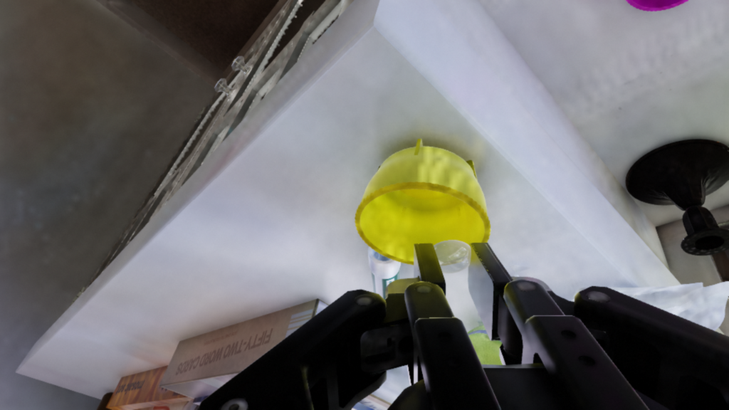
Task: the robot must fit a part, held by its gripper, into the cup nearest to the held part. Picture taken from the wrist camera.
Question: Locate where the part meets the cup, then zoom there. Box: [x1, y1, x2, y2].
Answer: [260, 60, 610, 410]
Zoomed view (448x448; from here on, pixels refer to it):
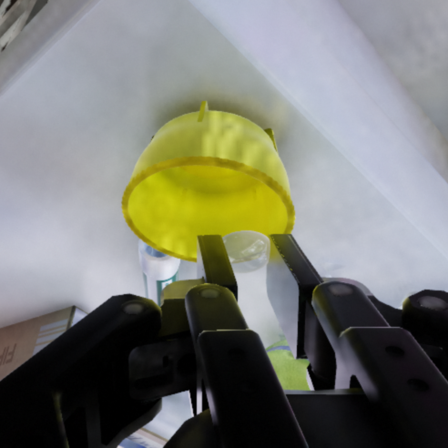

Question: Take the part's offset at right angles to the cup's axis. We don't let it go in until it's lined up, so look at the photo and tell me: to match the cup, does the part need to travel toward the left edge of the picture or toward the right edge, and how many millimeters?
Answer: Toward the left edge, 12.5 mm

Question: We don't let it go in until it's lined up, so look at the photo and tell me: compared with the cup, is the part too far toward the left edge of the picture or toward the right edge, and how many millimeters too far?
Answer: Toward the right edge, 12.5 mm

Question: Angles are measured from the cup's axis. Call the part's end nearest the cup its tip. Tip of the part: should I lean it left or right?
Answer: Right.

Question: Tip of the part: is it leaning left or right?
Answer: Left.

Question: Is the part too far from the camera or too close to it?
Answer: Too close to the camera, by 2.6 mm.
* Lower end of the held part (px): (241, 245)
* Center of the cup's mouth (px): (205, 219)
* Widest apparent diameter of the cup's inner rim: 160 px
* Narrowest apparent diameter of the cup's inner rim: 94 px
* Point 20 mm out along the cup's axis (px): (200, 269)
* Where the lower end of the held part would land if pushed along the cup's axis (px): (243, 217)
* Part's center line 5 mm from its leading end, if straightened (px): (241, 258)
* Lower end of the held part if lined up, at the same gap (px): (202, 245)
